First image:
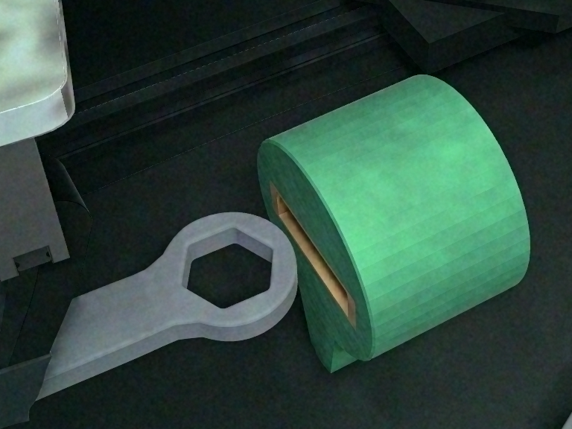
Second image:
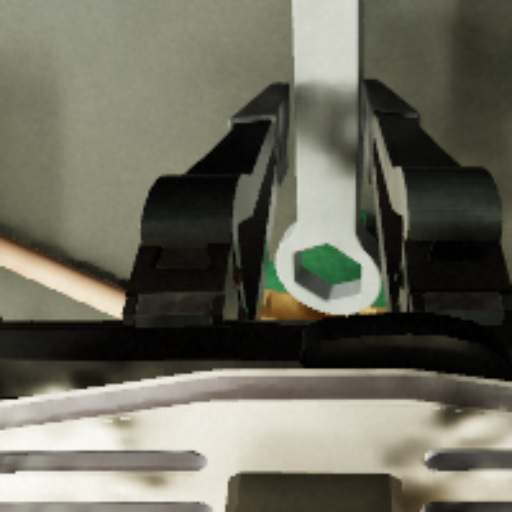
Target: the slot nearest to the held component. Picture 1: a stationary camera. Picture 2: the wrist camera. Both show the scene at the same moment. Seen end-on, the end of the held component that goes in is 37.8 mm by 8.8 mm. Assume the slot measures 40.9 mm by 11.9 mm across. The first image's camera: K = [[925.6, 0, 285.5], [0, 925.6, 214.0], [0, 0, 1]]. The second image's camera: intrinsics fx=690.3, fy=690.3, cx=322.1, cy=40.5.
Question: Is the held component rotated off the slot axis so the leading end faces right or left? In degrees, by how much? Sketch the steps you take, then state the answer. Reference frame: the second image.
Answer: Leading end at (331, 305)
50 mm back along its center line: (330, 194)
If it were straight, that would be at (327, 191)
The difference has a component of 2.1 px right
At about 3.04 px/mm, that's 2.1 / 3.04 = 0.7 mm
Its back end leans asin(0.7 / 50) = 1° that way, so its leading end points left
So: left, 1°
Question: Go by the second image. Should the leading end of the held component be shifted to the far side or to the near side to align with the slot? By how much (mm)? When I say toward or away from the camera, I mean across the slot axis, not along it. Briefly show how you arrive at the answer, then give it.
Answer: The second image: leading end at (331, 305), slot at (318, 312)
The first image: leading end at (289, 247), slot at (311, 252)
Let g be the gap along the axis, d the offset away from the second image's camera, and s the offset to the right in the second image
s ≈ 4.7 mm
In the second image it looks 2.3 mm out along the axis: 0.69 g + 0.72 d - 0.01 s = 2.3
In the first image it looks 4.9 mm out along the axis: 0.97 g + 0.17 d + 0.18 s = 4.9
Solving: g = 4.3 mm, d = -0.9 mm
So: far side, 0.9 mm
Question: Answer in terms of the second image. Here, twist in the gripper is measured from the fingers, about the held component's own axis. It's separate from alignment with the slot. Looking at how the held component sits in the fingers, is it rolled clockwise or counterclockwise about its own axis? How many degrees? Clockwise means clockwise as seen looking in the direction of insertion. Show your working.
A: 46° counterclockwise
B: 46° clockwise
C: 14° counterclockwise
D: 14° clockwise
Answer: Across its leading end, its midline runs from (311, 301) to (351, 309)
Square in the fingers, that would run from (310, 304) to (351, 305)
So it's rolled about 14° clockwise
So: D
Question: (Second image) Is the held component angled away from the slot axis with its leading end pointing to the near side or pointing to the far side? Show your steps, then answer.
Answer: Leading end at (331, 305)
50 mm back along its center line: (330, 194)
If it were straight, that would be at (327, 191)
The difference has a component of 2.5 px to the near side
At about 1.88 px/mm, that's 2.5 / 1.88 = 1.3 mm
Its back end leans asin(1.3 / 50) = 1° that way, so its leading end points to the far side
So: far side
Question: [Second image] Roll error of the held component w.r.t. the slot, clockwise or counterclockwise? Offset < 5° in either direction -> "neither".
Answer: neither
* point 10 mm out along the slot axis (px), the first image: (279, 267)
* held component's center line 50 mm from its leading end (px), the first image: (123, 319)
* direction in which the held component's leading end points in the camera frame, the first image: [0.89, -0.38, 0.25]
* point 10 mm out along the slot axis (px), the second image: (317, 291)
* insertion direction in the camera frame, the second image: [0.03, 0.91, 0.42]
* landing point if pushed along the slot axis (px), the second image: (331, 313)
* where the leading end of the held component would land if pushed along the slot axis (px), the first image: (303, 241)
